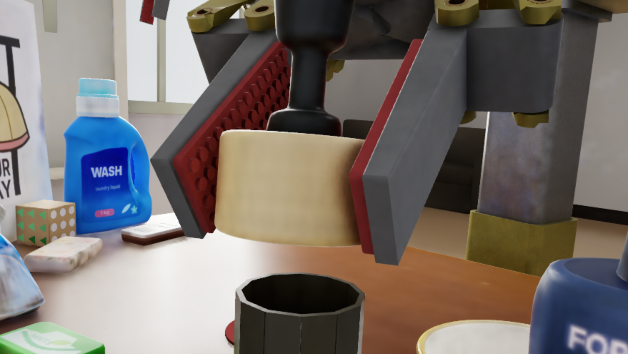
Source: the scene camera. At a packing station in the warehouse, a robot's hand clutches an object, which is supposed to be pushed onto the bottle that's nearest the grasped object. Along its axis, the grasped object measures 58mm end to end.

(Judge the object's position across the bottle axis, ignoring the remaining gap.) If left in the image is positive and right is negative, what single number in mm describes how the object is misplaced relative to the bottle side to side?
+2 mm

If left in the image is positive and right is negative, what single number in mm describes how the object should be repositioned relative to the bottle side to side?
-2 mm

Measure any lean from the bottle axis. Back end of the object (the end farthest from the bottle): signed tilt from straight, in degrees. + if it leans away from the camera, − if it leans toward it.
6°

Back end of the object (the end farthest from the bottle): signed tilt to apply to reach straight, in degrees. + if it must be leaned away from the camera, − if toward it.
-6°

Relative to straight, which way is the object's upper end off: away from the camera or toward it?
Its upper end is off away from the camera.

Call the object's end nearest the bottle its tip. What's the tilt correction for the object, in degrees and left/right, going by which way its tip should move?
2° right

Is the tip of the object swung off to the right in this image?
No.

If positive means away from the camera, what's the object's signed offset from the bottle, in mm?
-6 mm
